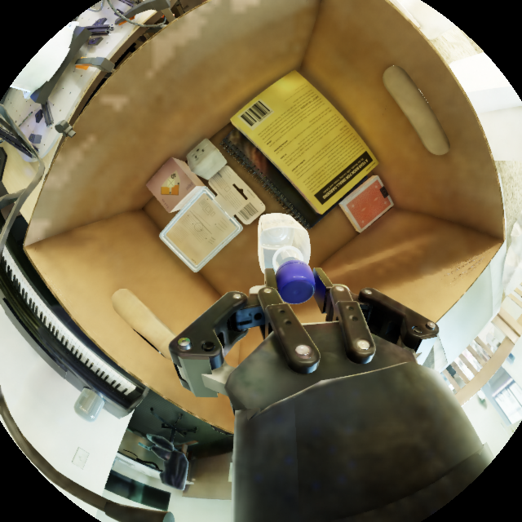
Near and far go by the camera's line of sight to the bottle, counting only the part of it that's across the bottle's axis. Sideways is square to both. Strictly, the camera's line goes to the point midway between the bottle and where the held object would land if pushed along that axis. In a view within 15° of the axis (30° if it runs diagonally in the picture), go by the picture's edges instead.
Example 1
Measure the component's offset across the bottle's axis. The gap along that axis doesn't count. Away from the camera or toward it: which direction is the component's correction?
Away from the camera.
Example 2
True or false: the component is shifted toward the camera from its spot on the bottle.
True
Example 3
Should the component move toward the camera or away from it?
away
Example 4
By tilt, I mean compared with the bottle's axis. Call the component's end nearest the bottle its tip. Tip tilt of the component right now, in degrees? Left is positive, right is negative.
-6°
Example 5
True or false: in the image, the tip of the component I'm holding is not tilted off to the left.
True
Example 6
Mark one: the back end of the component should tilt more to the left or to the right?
right
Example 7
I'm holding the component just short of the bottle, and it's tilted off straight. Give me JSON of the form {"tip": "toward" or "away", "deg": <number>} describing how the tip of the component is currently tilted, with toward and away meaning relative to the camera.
{"tip": "toward", "deg": 14}
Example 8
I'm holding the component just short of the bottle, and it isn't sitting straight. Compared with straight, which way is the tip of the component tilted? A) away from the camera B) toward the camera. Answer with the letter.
B
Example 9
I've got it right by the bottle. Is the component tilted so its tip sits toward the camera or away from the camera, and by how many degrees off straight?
Tip toward the camera, 14°
